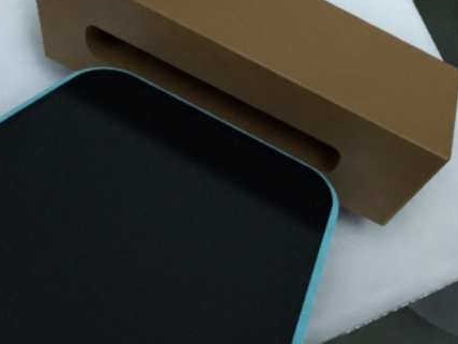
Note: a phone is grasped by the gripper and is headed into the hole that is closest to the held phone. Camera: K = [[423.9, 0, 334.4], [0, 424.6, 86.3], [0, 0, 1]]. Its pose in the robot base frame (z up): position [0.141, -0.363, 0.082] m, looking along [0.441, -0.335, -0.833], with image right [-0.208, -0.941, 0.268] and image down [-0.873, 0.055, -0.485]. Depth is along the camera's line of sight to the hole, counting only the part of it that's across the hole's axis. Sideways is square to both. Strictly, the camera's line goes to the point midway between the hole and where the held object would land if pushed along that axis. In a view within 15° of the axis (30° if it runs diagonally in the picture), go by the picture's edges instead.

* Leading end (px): (221, 128)
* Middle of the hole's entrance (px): (212, 101)
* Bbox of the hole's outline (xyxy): [85, 29, 339, 169]
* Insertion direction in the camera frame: [0.29, -0.61, 0.74]
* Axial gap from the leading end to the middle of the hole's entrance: 3.0 mm
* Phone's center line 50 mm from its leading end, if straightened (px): (81, 323)
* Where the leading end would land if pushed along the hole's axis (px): (227, 121)
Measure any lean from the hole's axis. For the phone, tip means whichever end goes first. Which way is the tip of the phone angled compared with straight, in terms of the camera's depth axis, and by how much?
Away from the camera, 12°
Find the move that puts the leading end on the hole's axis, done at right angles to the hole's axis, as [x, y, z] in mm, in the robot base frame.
[3.8, 3.5, 4.6]
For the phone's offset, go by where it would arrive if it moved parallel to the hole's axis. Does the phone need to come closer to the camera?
Yes.
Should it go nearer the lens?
Yes
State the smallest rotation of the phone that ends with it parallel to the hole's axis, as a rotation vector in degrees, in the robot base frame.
[-7, -9, -1]
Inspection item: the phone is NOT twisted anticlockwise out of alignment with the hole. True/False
True
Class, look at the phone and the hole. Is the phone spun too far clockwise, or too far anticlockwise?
clockwise
